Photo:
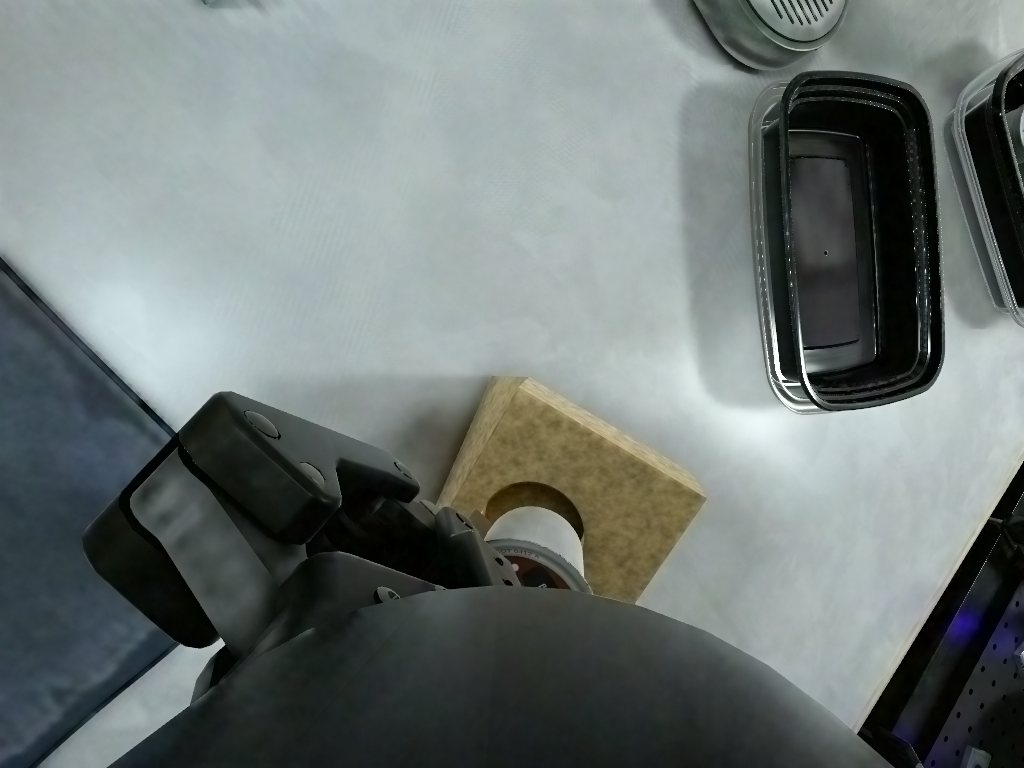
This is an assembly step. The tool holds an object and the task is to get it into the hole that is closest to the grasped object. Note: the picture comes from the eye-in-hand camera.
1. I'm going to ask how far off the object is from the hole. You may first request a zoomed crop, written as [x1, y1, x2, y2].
[470, 380, 690, 600]
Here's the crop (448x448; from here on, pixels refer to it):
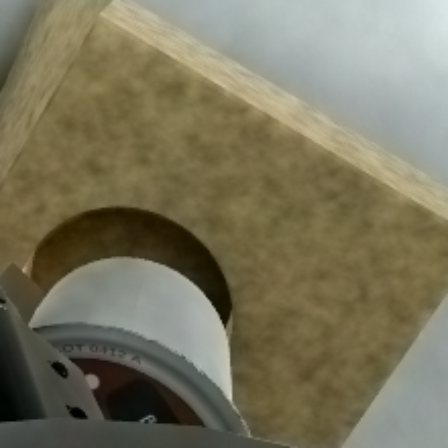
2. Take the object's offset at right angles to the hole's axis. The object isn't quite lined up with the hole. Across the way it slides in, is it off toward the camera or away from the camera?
toward
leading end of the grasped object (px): (129, 350)
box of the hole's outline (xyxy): [17, 207, 232, 413]
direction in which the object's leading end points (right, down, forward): [0.17, -0.14, 0.97]
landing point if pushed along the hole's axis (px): (141, 306)
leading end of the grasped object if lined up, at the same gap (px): (110, 355)
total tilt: 1°
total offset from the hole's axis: 3.9 mm
